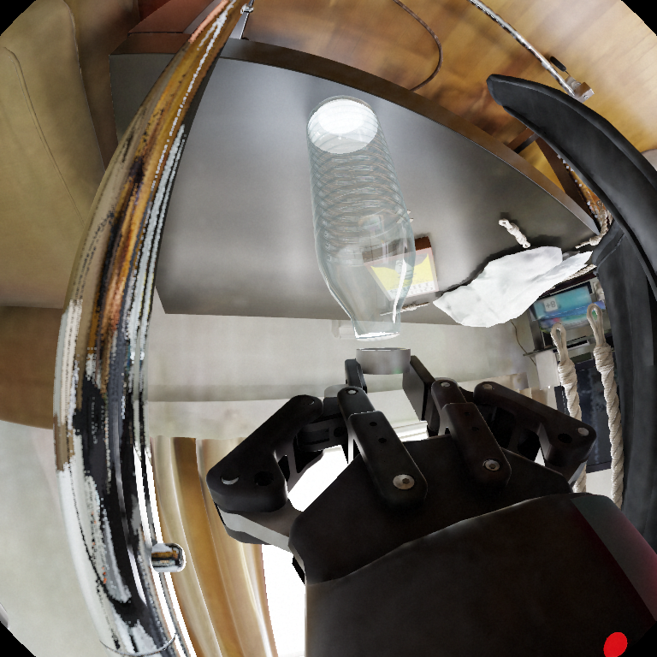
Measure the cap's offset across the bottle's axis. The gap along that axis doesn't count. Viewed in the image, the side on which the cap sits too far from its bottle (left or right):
Right

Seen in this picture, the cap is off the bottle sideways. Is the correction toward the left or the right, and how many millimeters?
Toward the left, 2 mm

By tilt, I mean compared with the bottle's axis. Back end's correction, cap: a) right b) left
a

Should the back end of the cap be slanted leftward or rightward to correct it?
It should be slanted rightward.

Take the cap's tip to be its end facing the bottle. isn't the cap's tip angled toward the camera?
yes
